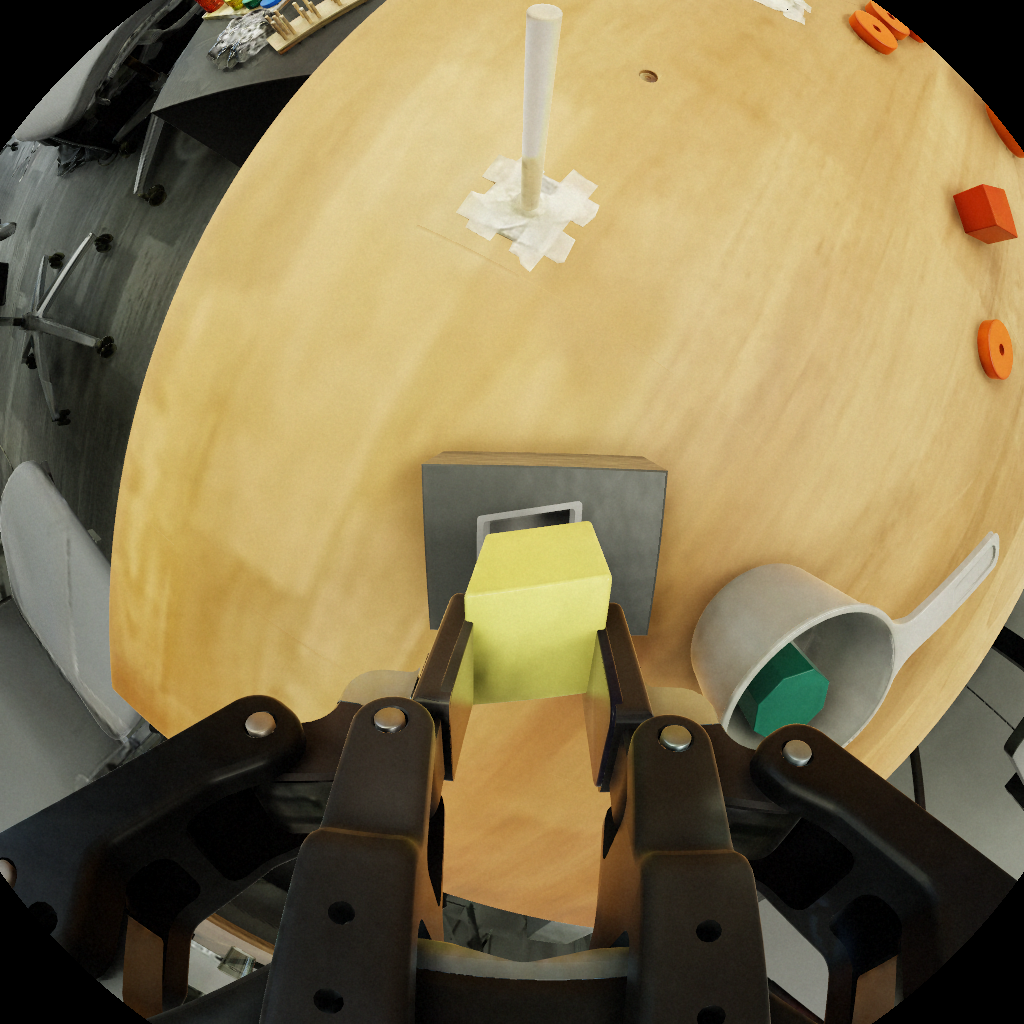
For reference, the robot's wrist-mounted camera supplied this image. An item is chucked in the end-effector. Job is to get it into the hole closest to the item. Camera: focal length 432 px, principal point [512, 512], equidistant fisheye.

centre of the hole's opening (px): [527, 558]
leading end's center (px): [536, 575]
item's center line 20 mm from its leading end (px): [536, 613]
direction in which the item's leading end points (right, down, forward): [0.06, -0.30, 0.95]
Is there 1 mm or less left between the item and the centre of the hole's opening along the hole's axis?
no
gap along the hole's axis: 25.5 mm
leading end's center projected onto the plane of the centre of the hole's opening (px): [536, 544]
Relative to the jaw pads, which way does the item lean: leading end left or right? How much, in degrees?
0°
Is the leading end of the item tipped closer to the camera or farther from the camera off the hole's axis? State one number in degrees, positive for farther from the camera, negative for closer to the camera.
-3
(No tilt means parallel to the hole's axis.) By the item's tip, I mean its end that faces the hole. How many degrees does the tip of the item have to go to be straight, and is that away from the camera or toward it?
3°, away from the camera
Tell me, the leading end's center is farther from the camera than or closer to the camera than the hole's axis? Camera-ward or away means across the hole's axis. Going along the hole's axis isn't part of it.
closer
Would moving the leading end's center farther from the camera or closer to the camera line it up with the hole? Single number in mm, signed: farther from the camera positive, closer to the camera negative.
5.2
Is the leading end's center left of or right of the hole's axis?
right
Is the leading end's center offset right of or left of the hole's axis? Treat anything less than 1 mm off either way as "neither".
right
